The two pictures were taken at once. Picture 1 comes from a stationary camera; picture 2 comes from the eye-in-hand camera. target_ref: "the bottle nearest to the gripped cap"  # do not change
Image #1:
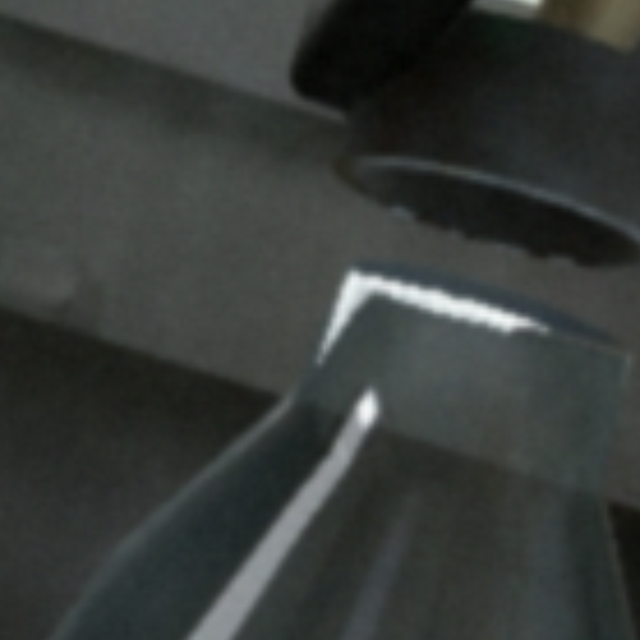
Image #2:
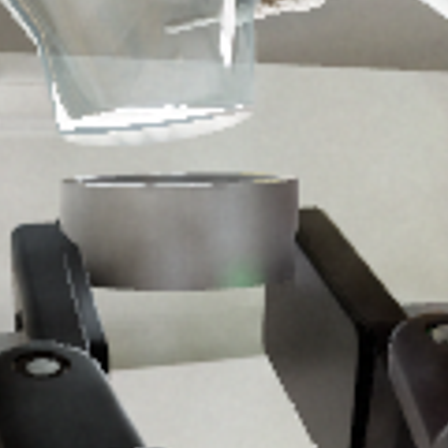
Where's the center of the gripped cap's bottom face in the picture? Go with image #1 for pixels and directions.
[502, 219]
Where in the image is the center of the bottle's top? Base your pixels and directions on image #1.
[491, 308]
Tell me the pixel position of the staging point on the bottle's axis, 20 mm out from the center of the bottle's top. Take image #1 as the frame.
[563, 85]
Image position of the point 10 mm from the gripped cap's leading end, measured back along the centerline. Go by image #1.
[533, 111]
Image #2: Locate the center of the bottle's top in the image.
[157, 120]
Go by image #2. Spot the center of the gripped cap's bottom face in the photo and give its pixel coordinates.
[178, 178]
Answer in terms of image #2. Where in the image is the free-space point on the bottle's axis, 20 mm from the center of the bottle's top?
[178, 279]
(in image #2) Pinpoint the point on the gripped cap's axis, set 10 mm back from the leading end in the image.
[179, 259]
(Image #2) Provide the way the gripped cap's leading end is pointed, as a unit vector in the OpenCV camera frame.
[-0.02, -1.00, 0.02]
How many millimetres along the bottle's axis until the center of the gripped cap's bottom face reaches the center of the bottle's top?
7.6 mm
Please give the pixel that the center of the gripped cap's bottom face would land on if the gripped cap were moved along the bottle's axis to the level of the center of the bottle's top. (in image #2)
[170, 119]
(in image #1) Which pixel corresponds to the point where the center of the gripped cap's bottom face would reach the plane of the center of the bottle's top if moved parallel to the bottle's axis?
[474, 304]
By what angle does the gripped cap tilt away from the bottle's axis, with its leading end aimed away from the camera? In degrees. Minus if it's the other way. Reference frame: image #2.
-14
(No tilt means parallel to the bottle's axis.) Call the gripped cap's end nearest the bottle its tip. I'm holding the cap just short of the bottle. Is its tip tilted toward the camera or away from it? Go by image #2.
Toward the camera.
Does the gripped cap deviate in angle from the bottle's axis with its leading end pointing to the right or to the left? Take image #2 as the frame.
right
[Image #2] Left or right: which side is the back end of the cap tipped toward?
Left
